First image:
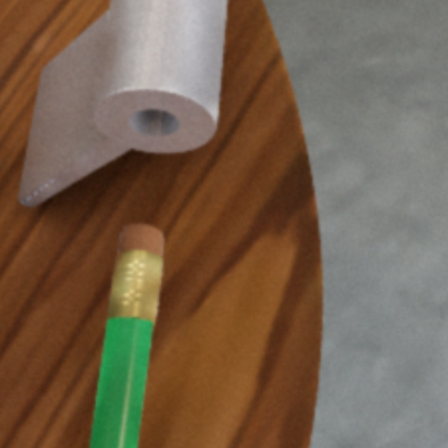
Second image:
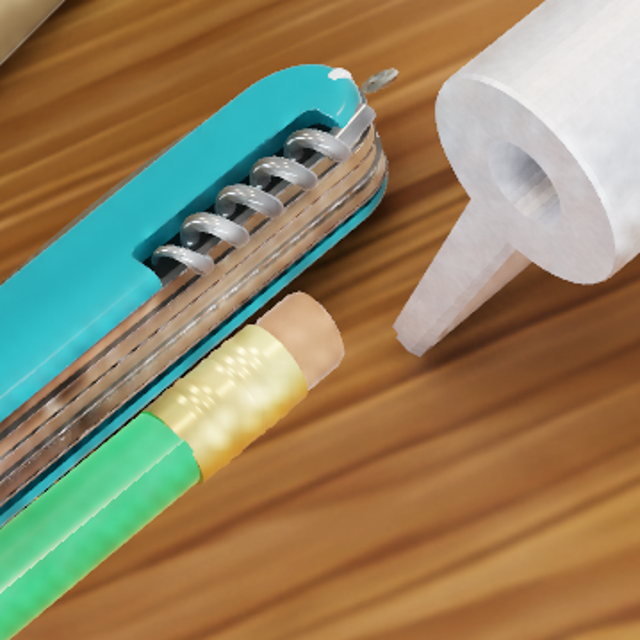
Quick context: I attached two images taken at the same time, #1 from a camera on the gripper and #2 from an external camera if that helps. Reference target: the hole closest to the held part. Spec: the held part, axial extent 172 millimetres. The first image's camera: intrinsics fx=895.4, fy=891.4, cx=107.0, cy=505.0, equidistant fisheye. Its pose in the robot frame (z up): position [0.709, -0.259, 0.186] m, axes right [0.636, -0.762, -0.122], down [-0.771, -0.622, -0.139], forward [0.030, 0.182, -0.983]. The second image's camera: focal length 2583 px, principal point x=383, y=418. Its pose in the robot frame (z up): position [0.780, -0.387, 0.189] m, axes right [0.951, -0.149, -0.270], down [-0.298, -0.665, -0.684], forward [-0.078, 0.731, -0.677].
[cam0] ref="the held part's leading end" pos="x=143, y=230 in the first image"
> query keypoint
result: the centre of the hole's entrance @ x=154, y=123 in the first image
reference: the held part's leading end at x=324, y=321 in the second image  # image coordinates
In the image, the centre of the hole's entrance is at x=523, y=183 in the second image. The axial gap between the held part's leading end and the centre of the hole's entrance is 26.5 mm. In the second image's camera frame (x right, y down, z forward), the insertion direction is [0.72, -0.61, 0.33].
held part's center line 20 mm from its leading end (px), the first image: x=130, y=328
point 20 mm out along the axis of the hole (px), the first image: x=144, y=208
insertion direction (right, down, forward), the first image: [0.12, -0.98, 0.12]
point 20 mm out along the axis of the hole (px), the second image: x=378, y=304
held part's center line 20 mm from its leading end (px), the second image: x=165, y=453
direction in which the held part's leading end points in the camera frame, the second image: [0.72, -0.62, 0.32]
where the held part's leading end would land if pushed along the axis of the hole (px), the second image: x=520, y=158
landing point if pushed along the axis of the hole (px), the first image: x=157, y=114
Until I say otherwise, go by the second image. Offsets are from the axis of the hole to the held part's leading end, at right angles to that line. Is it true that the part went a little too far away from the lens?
No
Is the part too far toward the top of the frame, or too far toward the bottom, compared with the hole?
Too far toward the top
